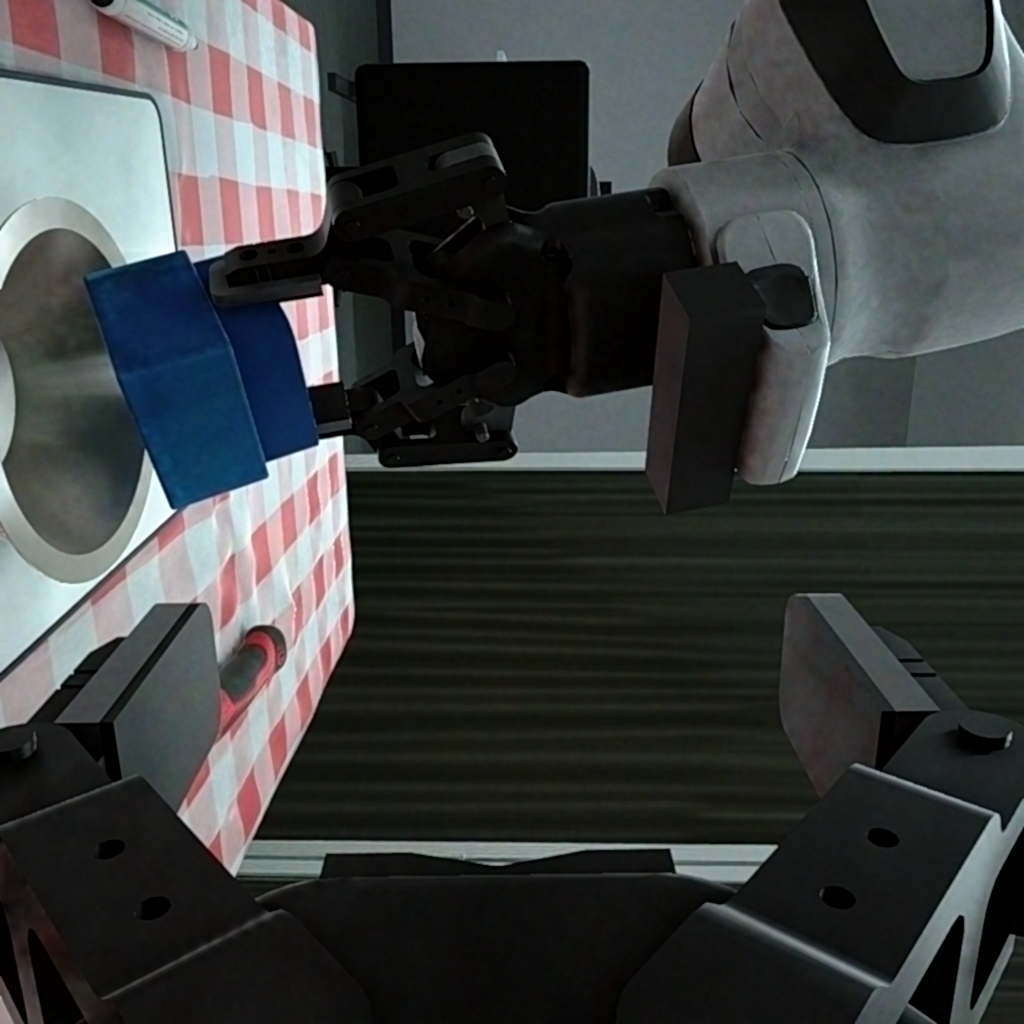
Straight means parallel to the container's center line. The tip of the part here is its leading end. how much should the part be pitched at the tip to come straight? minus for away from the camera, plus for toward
-22°
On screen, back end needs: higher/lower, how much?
Lower, 18°
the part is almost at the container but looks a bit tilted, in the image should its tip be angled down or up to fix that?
its tip should be angled up.
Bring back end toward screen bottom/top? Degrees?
Toward screen bottom, 18°
